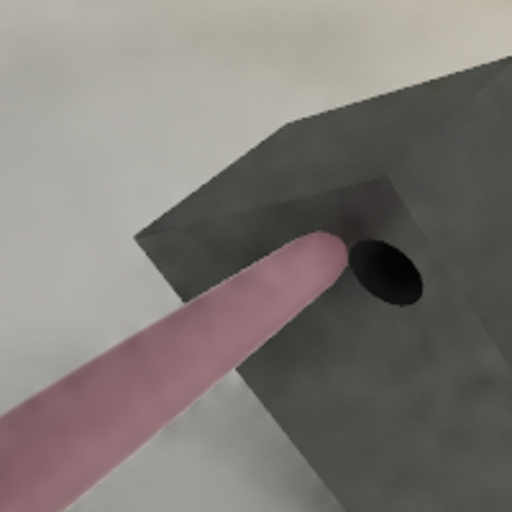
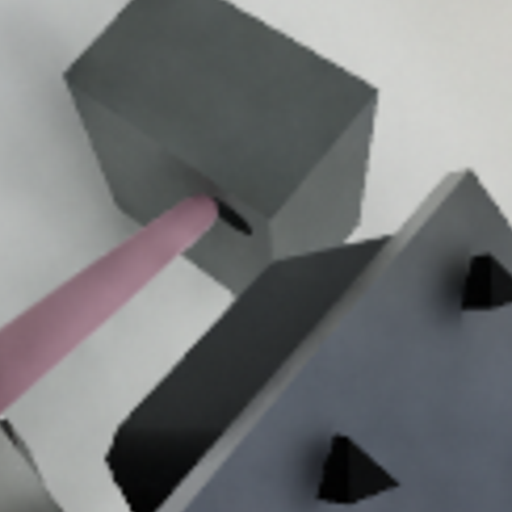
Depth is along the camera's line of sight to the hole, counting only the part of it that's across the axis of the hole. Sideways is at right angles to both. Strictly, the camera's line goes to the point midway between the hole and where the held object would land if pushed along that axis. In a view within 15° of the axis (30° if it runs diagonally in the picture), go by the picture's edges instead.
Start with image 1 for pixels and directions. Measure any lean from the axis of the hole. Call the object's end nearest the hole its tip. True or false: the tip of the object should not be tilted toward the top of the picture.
False

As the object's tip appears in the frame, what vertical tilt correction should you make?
Tip tilted up

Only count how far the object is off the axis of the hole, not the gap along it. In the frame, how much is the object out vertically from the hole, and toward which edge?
5 mm, toward the top edge

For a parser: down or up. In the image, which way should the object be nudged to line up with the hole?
down

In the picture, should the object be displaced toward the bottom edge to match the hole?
Yes

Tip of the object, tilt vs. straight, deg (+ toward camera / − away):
8°

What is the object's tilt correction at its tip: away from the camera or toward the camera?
The tip needs 8° away from the camera.

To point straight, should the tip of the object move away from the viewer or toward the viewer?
away
